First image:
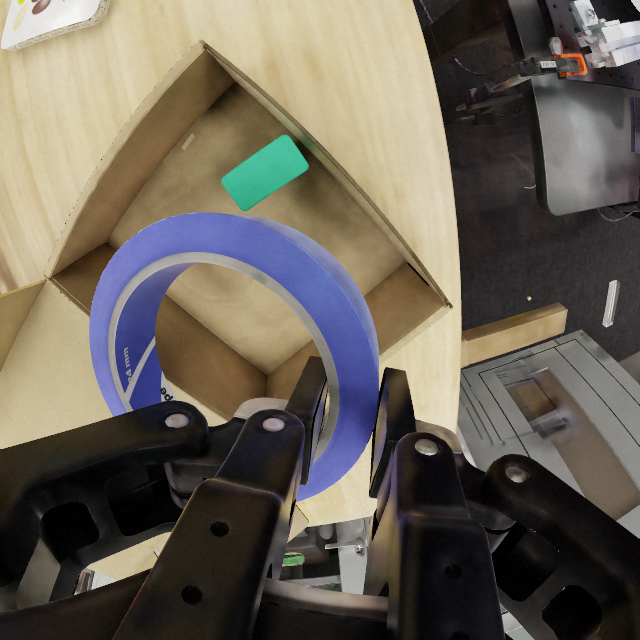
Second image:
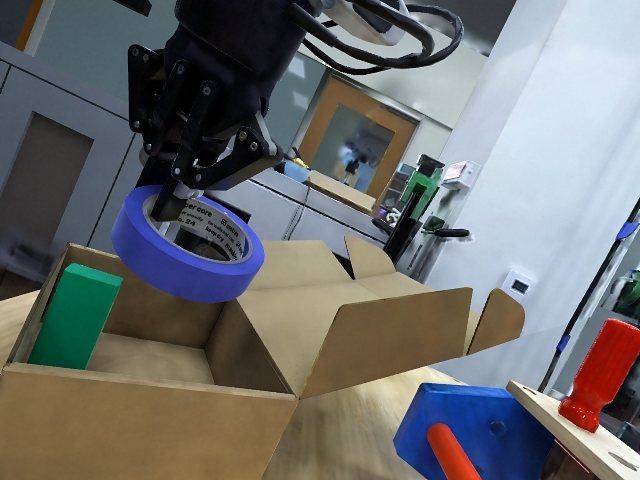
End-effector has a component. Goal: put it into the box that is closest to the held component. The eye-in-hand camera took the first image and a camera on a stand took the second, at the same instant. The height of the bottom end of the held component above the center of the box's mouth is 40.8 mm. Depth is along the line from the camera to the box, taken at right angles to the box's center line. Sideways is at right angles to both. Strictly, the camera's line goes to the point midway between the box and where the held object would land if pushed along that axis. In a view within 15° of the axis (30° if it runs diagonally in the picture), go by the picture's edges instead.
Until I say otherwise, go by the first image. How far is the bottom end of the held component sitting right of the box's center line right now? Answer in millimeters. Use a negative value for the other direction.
13.8

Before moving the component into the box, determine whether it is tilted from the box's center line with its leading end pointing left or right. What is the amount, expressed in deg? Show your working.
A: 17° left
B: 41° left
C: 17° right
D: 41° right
Leading end at (237, 357)
20 mm back along its center line: (213, 381)
If it were straight, that would be at (228, 394)
The difference has a component of 18.1 px left
At about 3.1 px/mm, that's 18.1 / 3.1 = 5.8 mm
Its rear end leans asin(5.8 / 20) = 17° that way, so its leading end points right
Answer: C

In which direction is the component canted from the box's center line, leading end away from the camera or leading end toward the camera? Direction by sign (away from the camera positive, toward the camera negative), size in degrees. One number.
7

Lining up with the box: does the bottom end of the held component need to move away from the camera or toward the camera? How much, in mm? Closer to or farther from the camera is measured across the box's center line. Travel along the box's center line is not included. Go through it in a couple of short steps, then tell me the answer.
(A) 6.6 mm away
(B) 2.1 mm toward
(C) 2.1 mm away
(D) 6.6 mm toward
The first image: leading end at (237, 357), box at (228, 285)
The second image: leading end at (187, 253), box at (166, 311)
Let g be the gap along the axis, d the offset away from the first image's camera, and s the offset to the right in the first image
s ≈ 13.8 mm
In the first image it looks 22.6 mm out along the axis: 0.44 g + 0.89 d - 0.09 s = 22.6
In the second image it looks 43.4 mm out along the axis: 0.92 g + 0.23 d + 0.31 s = 43.4
Solving: g = 40.9 mm, d = 6.6 mm
Answer: D
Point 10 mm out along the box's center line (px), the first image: (223, 294)
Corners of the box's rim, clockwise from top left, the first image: (206, 45), (448, 301), (259, 440), (48, 279)
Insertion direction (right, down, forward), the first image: [-0.06, -0.49, 0.87]
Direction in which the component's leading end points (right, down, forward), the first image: [0.16, -0.27, 0.95]
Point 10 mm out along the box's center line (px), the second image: (171, 298)
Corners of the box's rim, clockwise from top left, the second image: (66, 246), (231, 290), (295, 394), (8, 361)
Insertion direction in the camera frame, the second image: [-0.42, 0.91, 0.08]
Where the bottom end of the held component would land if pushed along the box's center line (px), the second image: (166, 302)
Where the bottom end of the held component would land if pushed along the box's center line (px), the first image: (250, 307)

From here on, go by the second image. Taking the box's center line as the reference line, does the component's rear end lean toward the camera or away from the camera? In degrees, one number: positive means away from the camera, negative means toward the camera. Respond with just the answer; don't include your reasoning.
-18

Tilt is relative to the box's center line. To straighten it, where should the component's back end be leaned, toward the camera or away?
It should be leaned away from the camera.
